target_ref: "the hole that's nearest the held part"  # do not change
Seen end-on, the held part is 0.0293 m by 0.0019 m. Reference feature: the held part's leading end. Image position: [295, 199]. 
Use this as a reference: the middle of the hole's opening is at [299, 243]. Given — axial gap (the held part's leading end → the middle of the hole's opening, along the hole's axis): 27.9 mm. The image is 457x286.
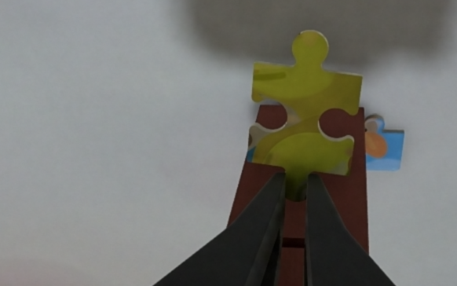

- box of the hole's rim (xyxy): [253, 236, 345, 250]
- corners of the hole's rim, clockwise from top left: [255, 236], [345, 240], [345, 250], [253, 246]
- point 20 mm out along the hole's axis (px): [295, 209]
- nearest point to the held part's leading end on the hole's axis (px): [293, 194]
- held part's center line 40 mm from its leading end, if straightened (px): [283, 99]
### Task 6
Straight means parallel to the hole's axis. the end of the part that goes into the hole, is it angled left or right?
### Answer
left
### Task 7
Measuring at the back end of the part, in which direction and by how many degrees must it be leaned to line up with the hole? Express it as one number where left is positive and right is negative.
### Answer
+11°
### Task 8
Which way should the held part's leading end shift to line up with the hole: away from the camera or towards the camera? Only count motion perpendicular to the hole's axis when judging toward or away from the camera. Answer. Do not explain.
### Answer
away
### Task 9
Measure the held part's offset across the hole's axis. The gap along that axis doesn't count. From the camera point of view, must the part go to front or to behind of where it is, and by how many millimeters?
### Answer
To behind, 1.8 mm
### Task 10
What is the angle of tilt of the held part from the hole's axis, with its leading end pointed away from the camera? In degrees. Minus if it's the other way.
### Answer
-22
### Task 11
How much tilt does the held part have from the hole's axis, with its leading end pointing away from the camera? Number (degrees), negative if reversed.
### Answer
-22
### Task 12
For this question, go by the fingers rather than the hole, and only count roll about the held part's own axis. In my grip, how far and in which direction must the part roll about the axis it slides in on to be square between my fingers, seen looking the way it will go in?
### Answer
5° counterclockwise
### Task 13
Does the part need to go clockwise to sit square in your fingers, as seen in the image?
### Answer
No
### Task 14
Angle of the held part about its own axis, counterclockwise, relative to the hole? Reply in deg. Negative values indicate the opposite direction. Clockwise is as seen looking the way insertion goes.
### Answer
-3
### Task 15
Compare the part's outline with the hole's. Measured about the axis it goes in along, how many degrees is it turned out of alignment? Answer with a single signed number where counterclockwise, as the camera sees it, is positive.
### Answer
-3 degrees
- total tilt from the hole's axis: 24°
